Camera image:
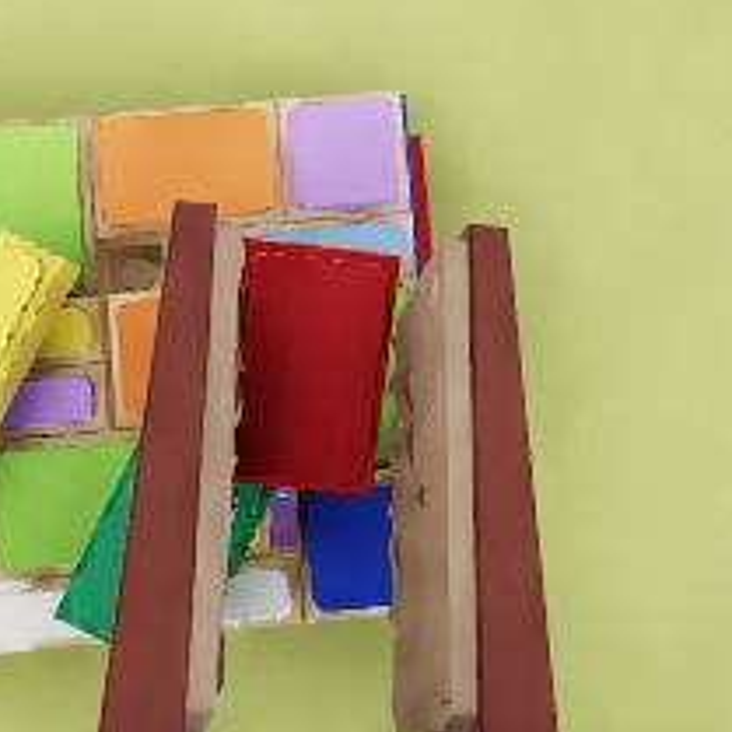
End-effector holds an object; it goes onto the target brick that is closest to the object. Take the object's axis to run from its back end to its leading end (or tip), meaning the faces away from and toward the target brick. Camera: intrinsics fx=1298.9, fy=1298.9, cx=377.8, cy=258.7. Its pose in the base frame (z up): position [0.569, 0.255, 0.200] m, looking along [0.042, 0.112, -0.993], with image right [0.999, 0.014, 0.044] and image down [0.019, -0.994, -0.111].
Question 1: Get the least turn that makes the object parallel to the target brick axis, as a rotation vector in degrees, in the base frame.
[-9, -6, 0]
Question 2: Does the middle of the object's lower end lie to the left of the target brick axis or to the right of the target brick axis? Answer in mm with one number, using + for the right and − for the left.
12.3
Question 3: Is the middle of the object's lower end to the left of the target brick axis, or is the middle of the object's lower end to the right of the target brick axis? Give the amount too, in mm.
right, 12.3 mm
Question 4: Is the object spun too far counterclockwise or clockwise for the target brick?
Counterclockwise
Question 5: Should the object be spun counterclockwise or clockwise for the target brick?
Clockwise
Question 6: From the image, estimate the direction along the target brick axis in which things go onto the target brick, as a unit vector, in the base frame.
[0.00, 0.00, -1.00]
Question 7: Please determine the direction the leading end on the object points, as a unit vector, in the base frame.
[-0.10, 0.16, -0.98]
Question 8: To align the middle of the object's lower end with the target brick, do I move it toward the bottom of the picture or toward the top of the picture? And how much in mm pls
down, 16.6 mm
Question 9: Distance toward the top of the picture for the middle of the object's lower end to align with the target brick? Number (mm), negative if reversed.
-16.6
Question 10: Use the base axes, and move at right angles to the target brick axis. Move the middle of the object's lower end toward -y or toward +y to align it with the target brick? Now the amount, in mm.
-y, 16.7 mm
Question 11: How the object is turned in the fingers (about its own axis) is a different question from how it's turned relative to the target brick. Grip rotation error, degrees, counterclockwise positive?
-2°
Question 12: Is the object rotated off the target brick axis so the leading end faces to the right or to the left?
left
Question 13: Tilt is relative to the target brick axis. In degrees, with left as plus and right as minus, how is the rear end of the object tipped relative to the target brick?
-6°
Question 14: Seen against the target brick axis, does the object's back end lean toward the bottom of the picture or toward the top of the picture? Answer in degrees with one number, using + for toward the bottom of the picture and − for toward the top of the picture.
10
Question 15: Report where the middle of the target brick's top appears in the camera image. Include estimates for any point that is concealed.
(182,512)
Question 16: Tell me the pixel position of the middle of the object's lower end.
(298,355)
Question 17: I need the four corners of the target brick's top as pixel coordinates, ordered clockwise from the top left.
(186,358), (301,413), (179,671), (61,615)
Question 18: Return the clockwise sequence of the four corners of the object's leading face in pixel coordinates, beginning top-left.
(237,233), (386,251), (358,474), (209,460)
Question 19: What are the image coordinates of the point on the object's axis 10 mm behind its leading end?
(307,368)
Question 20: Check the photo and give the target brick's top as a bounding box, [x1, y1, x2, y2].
[61, 358, 301, 671]
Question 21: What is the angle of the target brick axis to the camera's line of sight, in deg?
8 deg
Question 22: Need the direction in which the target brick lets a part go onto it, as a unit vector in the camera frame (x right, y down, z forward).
[-0.04, 0.11, 0.99]
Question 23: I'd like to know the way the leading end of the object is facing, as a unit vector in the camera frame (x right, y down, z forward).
[-0.14, -0.06, 0.99]
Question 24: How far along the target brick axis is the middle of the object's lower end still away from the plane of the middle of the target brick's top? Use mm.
Can't tell exactly from nearly end-on: probably 0 to 11 mm. A look from the side would settle it.
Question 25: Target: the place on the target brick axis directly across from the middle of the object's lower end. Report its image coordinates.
(178,516)
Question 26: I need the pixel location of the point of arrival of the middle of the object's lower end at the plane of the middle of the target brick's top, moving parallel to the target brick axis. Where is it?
(299,357)
